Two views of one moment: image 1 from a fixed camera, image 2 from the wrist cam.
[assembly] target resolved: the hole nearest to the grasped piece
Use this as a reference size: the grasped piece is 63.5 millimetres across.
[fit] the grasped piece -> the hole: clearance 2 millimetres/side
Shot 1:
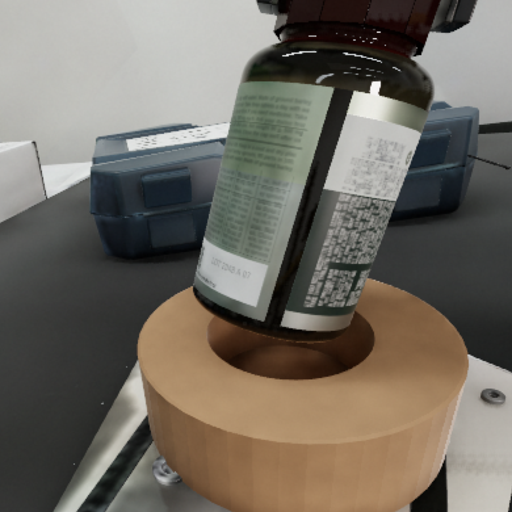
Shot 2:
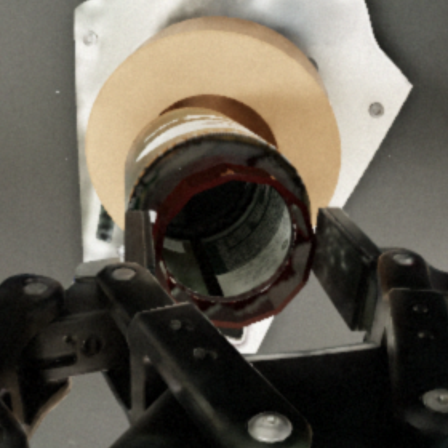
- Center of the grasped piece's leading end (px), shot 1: (265, 312)
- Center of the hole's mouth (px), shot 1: (286, 330)
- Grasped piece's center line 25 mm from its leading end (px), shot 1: (282, 254)
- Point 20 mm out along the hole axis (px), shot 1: (287, 288)
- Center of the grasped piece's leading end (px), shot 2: (190, 172)
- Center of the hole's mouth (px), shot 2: (210, 160)
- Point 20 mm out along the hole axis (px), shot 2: (205, 177)
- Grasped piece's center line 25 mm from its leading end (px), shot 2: (197, 184)
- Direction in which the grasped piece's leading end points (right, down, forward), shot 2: [-0.03, -0.12, 0.99]
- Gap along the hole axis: 10 mm
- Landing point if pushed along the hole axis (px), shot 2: (193, 163)
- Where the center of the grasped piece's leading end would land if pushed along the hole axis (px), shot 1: (265, 332)
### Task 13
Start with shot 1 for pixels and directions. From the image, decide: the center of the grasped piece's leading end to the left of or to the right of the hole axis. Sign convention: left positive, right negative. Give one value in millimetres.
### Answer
9
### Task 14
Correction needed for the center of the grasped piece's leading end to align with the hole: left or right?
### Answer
Right
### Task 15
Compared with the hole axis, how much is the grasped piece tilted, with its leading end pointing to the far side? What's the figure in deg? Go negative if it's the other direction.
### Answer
-12
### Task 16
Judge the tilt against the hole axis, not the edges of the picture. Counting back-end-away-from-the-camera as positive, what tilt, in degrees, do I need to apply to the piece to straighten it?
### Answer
-12 degrees
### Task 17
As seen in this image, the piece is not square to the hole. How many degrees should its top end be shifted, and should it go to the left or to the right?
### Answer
15 degrees, to the left
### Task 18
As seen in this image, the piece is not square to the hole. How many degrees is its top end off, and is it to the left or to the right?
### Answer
15 degrees, to the right
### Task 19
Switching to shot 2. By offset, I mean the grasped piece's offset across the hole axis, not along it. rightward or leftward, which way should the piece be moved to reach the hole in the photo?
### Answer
rightward
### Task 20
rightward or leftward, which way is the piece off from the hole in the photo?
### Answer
leftward
